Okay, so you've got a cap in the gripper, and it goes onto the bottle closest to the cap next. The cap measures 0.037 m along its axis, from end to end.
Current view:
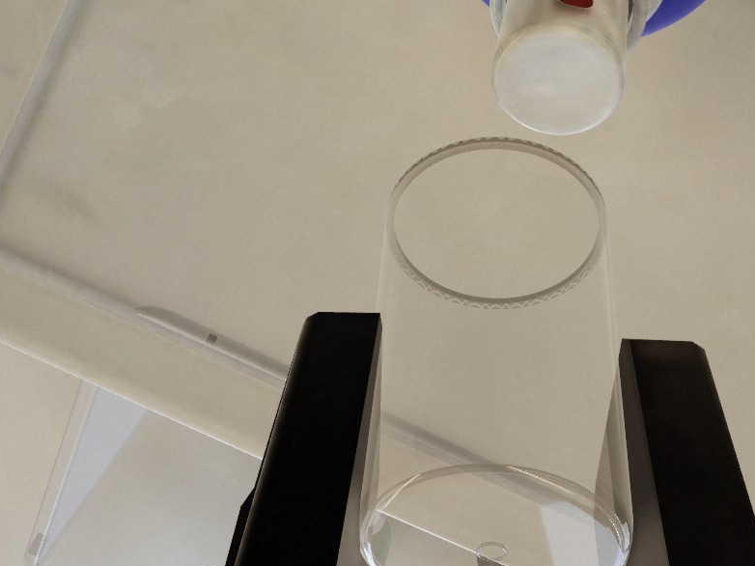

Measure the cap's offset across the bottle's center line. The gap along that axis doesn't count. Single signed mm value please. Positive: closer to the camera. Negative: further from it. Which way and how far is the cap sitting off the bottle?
-4
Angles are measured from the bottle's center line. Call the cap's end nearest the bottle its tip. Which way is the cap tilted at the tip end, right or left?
Left
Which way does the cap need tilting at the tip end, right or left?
Right
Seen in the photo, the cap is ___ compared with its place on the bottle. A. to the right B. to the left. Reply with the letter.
B
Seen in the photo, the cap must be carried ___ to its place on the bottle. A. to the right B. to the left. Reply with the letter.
A
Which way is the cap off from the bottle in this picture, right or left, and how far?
Left, 3 mm
